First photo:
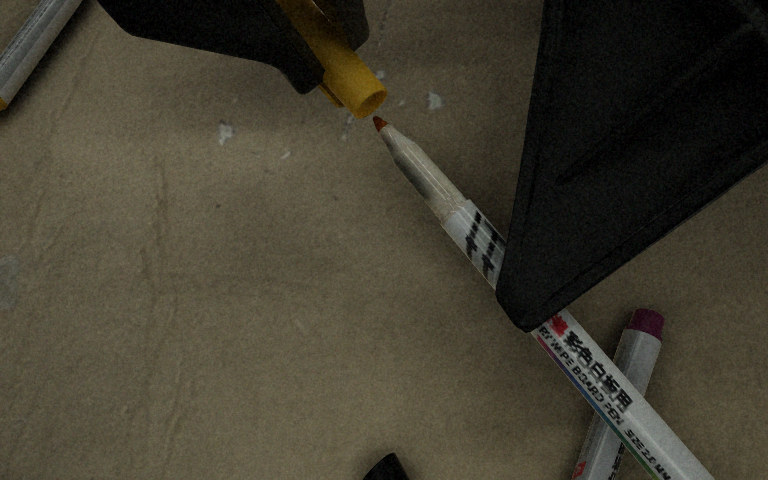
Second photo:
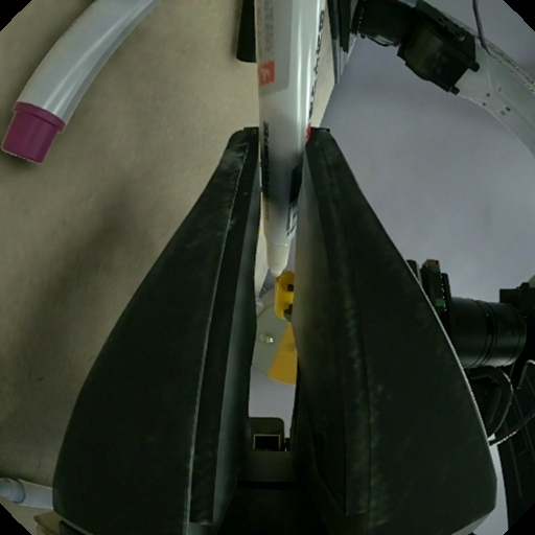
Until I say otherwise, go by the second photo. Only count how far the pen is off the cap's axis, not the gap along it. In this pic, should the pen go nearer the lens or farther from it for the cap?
Nearer

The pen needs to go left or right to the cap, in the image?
Right

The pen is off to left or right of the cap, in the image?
Left
